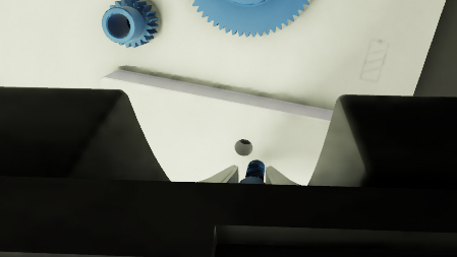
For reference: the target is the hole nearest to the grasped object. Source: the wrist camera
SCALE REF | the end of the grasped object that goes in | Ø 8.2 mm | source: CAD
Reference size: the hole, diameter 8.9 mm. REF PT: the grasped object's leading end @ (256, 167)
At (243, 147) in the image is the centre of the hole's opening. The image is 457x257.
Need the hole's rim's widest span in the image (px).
18 px
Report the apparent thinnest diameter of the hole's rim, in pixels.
16 px
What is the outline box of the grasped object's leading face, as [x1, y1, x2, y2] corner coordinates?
[247, 159, 265, 174]
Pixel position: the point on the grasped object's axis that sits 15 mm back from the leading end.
(253, 183)
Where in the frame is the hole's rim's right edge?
(252, 149)
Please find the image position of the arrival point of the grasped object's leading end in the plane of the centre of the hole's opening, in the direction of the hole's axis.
(257, 158)
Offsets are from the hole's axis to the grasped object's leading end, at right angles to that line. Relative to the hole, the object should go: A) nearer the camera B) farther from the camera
A
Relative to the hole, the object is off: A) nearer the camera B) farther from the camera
B
